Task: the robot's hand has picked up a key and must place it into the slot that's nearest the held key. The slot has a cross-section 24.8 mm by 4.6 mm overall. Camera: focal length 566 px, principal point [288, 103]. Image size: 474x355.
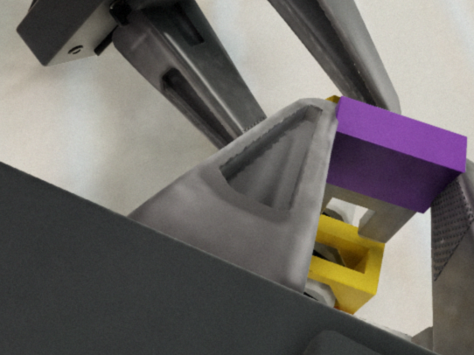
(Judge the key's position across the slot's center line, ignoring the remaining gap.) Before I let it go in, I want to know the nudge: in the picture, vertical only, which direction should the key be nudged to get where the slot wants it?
Down

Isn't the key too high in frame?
Yes

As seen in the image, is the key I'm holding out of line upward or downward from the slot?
upward

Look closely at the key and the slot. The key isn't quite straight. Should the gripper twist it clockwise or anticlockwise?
clockwise

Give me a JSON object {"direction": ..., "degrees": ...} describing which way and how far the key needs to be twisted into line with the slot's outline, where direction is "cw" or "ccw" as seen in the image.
{"direction": "cw", "degrees": 2.5}

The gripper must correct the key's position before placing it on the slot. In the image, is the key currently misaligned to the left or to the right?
To the right

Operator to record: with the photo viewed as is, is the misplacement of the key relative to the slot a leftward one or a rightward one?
Rightward

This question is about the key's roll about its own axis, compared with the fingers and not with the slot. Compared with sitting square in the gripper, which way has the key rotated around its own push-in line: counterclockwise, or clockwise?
It has rotated counterclockwise, by 6.7 degrees.

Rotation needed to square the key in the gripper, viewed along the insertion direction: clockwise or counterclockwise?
Clockwise

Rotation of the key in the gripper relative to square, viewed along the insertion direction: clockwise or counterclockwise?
Counterclockwise
